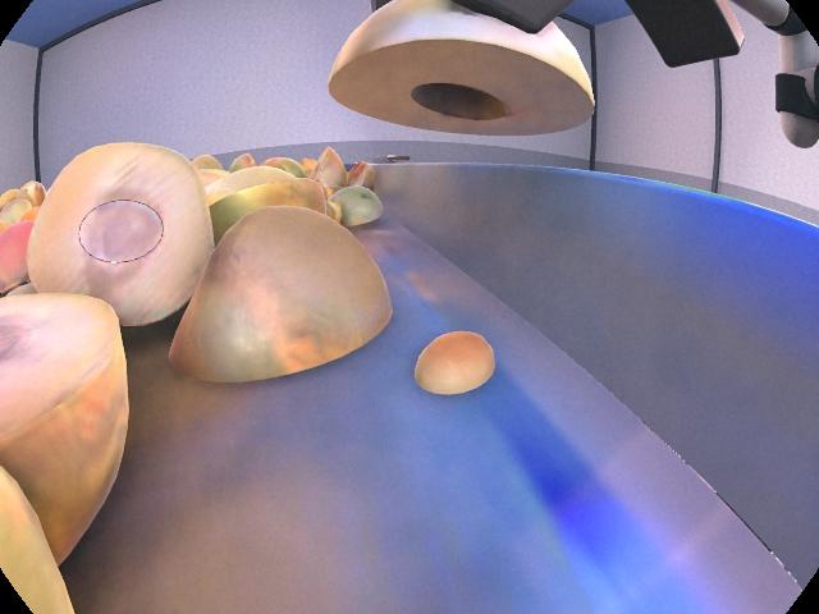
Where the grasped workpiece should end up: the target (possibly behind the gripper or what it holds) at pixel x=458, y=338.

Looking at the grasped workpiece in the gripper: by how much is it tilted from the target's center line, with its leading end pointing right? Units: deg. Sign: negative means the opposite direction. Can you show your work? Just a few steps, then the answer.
Leading end at (460, 103)
20 mm back along its center line: (464, 28)
If it were straight, that would be at (459, 22)
The difference has a component of 4.8 px right
At about 4.53 px/mm, that's 4.8 / 4.53 = 1.1 mm
Its top leans asin(1.1 / 20) = 3° that way, so its leading end points left
Final answer: -3
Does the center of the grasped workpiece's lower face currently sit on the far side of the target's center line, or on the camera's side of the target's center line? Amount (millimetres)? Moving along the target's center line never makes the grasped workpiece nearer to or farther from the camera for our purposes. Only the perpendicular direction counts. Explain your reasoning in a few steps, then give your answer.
Leading end at (460, 103), target at (458, 338)
Gap along the axis ≈ 53.3 mm
Pushed straight on, it lands at (451, 327)
Its miss has a component of 9.7 px away from the camera
Scale that way ≈ 1.95 px/mm
Offset = 9.7 / 1.95 = 5.0 mm
Final answer: far side, 5.0 mm
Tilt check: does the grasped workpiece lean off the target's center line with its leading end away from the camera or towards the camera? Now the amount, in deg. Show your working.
If it were straight, the grasped workpiece would be seen about 101° from end-on
It's seen about 110° from end-on
Its top leans 110 - 101 = 9° away from the camera, so its leading end points towards the camera
Final answer: towards, 9°
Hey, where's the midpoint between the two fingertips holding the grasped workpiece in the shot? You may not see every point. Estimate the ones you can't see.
(432, 77)
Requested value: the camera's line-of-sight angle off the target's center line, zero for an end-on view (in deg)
61°
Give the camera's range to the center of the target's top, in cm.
8.0 cm
